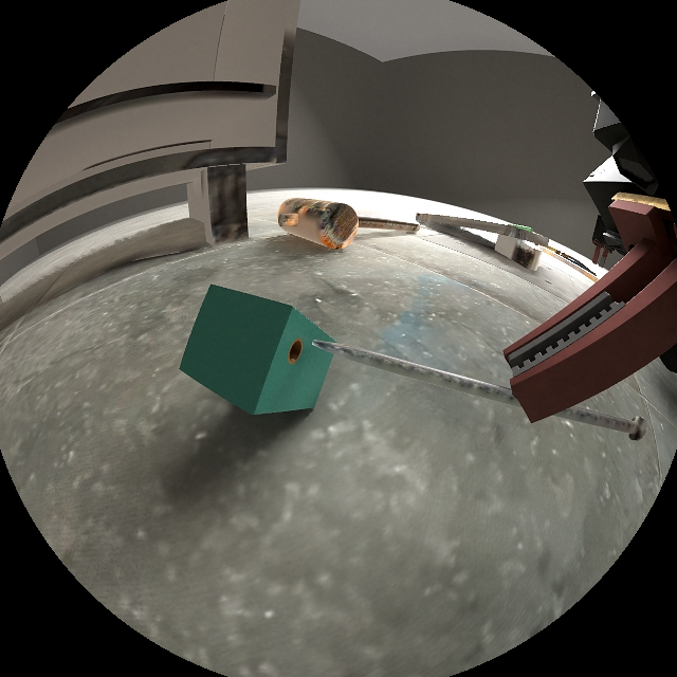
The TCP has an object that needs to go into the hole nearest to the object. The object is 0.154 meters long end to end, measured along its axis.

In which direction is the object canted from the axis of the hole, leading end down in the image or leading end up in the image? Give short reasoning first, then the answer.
Leading end at (313, 342)
50 mm back along its center line: (451, 381)
If it were straight, that would be at (449, 386)
The difference has a component of 6.2 px up in the image
At about 3.07 px/mm, that's 6.2 / 3.07 = 2.0 mm
Its back end leans asin(2.0 / 50) = 2° that way, so its leading end points down in the image
Answer: Down

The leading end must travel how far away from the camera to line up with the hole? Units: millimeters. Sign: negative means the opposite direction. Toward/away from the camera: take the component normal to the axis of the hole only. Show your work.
Leading end at (313, 342), hole at (295, 351)
Gap along the axis ≈ 1.5 mm
Pushed straight in, it lands at (309, 341)
Its miss has a component of 10.1 px farther from the camera
Scale that way ≈ 1.22 px/mm
Offset = 10.1 / 1.22 = 8.3 mm
Answer: -8.3
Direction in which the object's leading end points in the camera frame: [-0.92, -0.25, 0.31]
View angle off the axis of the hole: 64°
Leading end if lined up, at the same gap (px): (299, 352)
